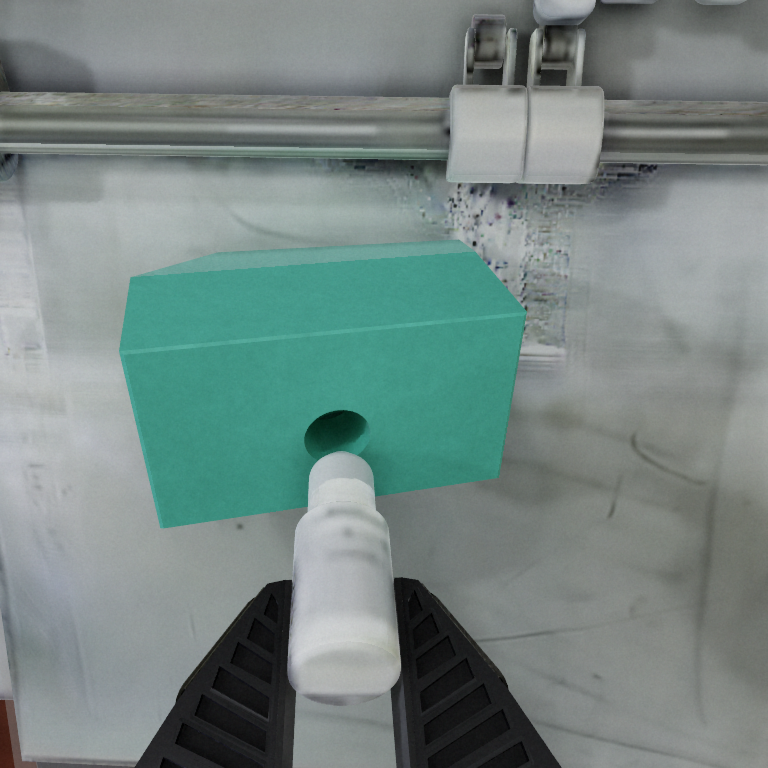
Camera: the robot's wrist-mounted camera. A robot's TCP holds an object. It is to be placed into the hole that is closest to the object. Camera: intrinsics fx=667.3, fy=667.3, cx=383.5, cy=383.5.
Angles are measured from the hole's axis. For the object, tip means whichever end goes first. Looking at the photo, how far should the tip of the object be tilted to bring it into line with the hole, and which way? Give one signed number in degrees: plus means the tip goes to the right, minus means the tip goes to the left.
-10°
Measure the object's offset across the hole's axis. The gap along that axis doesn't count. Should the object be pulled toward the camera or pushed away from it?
pulled
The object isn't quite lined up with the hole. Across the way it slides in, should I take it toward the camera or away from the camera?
toward
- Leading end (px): (341, 460)
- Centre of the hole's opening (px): (337, 437)
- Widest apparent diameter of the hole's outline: 68 px
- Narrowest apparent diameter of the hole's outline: 51 px
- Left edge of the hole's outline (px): (305, 446)
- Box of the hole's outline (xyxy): [304, 410, 370, 462]
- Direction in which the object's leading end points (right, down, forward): [-0.06, -0.58, 0.81]
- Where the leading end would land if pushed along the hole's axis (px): (338, 452)
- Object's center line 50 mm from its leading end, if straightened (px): (396, 657)
